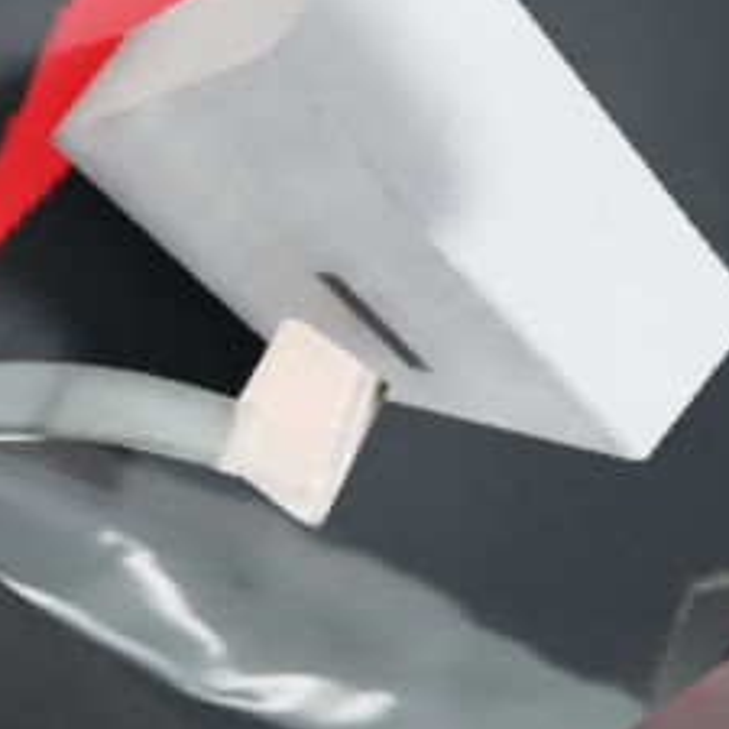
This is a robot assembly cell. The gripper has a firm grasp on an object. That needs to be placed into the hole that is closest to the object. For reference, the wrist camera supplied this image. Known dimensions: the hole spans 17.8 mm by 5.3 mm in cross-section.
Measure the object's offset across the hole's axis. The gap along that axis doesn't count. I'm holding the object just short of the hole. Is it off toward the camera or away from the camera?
It's off away from the camera.
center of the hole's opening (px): (375, 323)
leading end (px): (350, 352)
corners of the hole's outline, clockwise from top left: (313, 272), (335, 273), (436, 374), (411, 369)
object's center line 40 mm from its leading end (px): (141, 623)
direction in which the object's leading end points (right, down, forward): [0.61, -0.79, -0.01]
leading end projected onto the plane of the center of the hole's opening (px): (370, 326)
